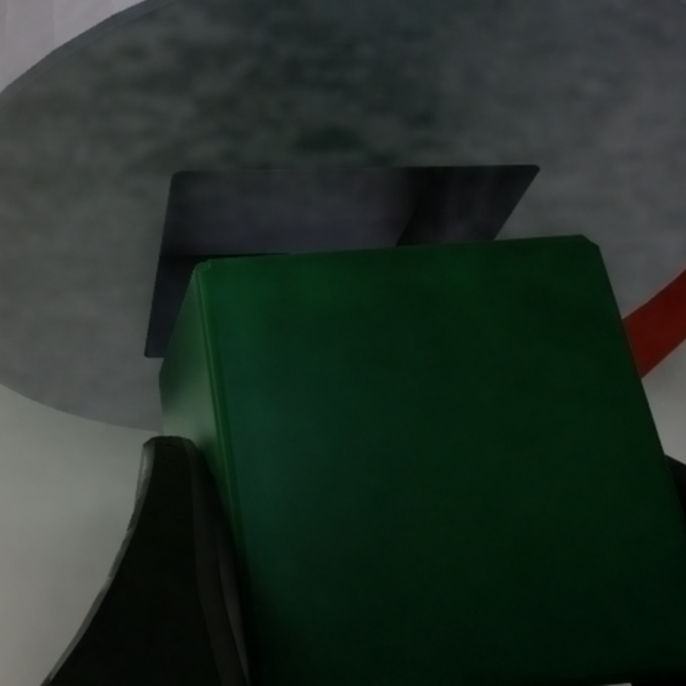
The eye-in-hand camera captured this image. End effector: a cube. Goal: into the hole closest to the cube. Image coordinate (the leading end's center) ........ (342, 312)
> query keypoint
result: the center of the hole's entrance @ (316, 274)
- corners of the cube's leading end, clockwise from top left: (194, 256), (599, 229), (443, 350), (156, 371)
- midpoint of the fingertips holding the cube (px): (390, 503)
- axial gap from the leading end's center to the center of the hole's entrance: 13.5 mm
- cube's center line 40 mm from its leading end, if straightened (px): (409, 597)
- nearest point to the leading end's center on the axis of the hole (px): (333, 347)
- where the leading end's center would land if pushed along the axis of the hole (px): (324, 236)
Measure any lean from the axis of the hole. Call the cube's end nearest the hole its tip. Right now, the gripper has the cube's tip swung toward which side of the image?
Right
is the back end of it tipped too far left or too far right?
left
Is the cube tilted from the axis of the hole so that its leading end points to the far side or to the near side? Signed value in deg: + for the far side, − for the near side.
-12
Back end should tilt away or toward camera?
toward
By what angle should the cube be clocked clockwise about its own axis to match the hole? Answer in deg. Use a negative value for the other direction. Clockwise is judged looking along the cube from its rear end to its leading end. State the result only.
1
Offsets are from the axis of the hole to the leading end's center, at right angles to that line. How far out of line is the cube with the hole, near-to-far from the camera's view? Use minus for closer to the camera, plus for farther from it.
-10.1 mm
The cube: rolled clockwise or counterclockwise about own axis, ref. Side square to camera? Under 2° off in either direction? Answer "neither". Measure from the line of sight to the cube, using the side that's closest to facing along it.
clockwise
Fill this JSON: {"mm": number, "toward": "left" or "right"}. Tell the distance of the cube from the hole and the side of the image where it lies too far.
{"mm": 2.4, "toward": "right"}
